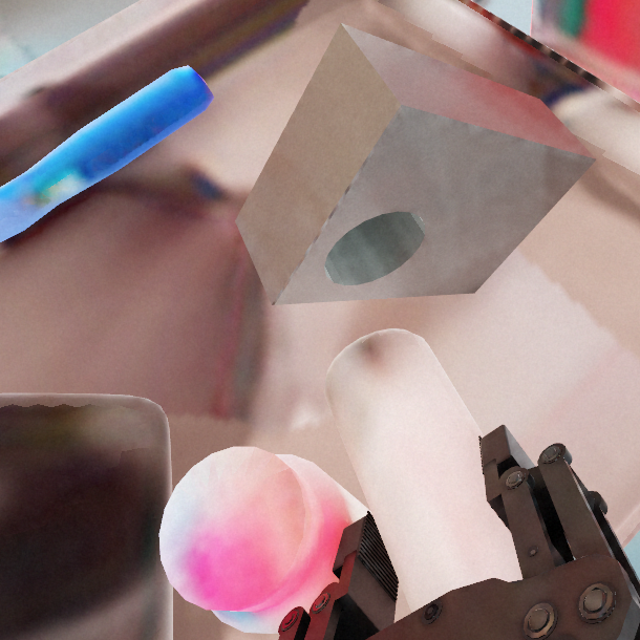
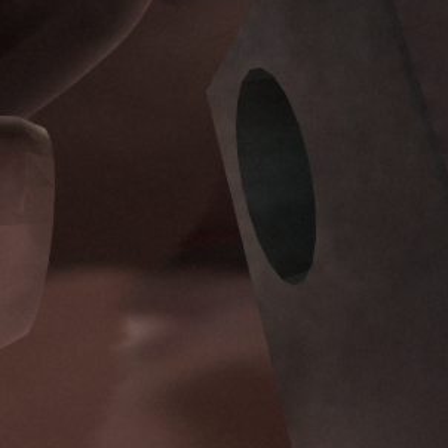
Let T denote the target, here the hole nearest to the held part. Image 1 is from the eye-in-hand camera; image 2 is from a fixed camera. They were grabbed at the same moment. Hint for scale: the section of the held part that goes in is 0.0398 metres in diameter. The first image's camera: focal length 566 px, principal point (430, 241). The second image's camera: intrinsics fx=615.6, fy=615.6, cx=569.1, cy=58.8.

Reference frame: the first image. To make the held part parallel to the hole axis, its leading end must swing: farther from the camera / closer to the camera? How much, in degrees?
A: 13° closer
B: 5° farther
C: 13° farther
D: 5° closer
A

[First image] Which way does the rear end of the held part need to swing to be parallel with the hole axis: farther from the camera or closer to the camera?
farther

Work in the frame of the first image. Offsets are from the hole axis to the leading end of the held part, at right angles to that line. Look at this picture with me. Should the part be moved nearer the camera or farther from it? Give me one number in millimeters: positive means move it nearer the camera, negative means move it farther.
+12.3 mm

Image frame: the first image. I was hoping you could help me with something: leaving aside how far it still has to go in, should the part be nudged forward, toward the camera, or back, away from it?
forward

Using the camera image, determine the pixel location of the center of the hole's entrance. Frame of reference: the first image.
(376, 250)

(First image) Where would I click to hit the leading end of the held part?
(374, 364)

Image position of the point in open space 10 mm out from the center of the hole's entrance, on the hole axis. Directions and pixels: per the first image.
(388, 271)

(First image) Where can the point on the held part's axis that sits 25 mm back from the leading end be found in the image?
(403, 422)

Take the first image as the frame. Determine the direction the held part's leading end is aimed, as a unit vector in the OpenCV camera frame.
[-0.44, -0.60, 0.67]

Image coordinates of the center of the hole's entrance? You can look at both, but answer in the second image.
(271, 175)

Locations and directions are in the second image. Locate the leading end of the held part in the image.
(30, 229)

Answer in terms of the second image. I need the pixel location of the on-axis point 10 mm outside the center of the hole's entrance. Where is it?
(211, 189)

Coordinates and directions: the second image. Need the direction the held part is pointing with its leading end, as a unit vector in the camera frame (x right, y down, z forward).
[0.65, 0.10, 0.75]

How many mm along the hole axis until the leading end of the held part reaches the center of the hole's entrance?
33.6 mm

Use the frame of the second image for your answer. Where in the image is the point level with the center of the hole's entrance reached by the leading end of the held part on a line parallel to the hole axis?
(236, 182)

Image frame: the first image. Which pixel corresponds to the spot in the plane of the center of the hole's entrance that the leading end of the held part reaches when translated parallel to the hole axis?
(336, 291)
